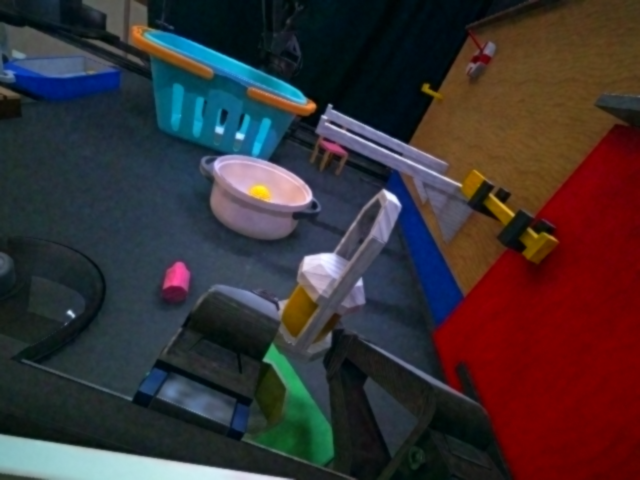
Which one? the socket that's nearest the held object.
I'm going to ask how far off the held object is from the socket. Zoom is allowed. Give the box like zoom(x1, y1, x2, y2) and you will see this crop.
zoom(120, 100, 500, 480)
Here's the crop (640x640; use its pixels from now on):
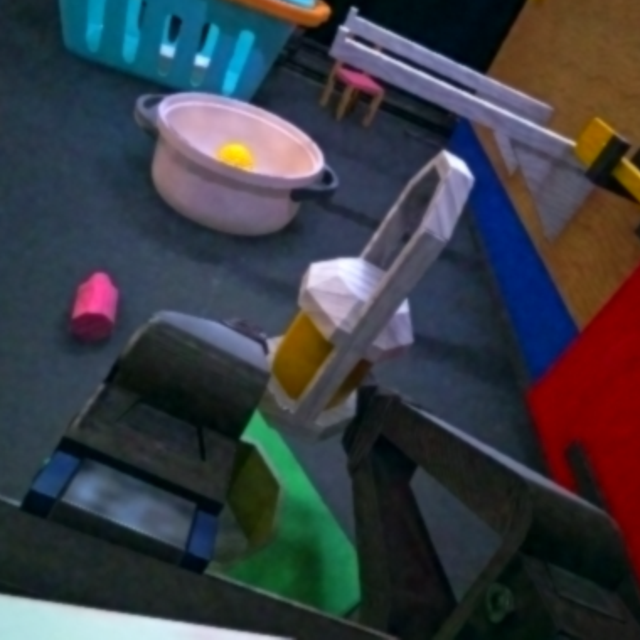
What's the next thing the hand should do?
Tilt the held object's rear end 5° to the left and 5° toward the viewer, pivoting on its bottom. Move the held object 8 mm to the left and 16 mm toward the viewer. Then push it straight in.
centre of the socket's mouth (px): (216, 489)
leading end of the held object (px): (296, 394)
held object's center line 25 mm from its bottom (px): (339, 332)
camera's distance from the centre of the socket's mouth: 16.3 cm
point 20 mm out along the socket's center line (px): (236, 447)
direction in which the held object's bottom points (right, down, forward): [-0.49, 0.78, 0.40]
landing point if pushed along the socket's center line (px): (262, 456)
